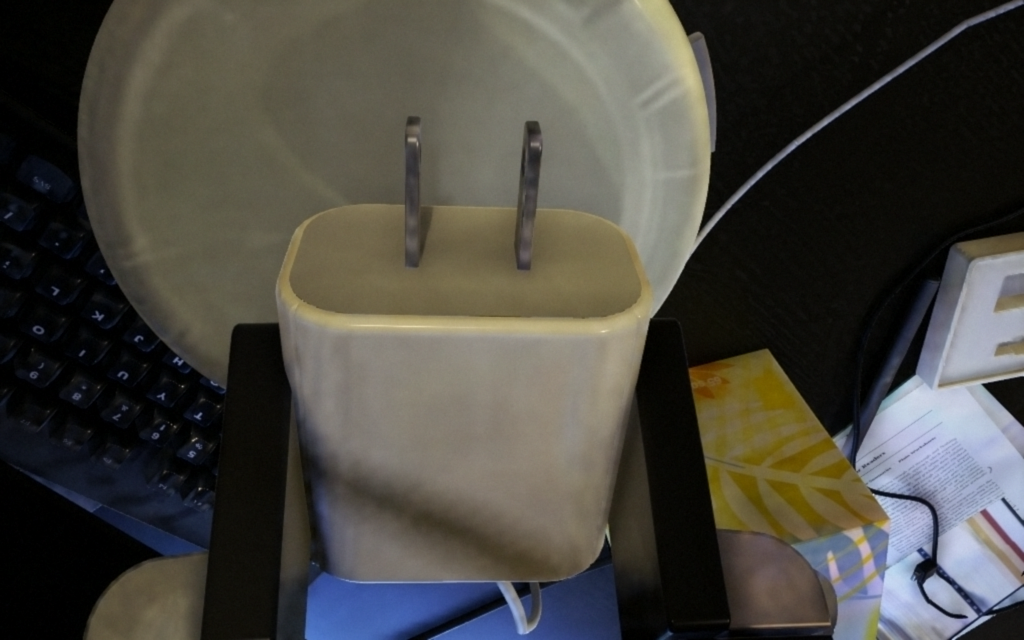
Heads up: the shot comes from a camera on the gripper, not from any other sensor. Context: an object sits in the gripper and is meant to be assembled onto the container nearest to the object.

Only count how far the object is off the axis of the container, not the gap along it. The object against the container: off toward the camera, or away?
away
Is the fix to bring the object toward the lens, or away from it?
Toward the lens, 6 mm.
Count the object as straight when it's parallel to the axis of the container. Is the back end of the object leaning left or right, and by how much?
Left, 5°
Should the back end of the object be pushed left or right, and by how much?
Right, 5°
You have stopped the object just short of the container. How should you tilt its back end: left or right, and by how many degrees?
Right, 5°
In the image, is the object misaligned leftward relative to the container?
No
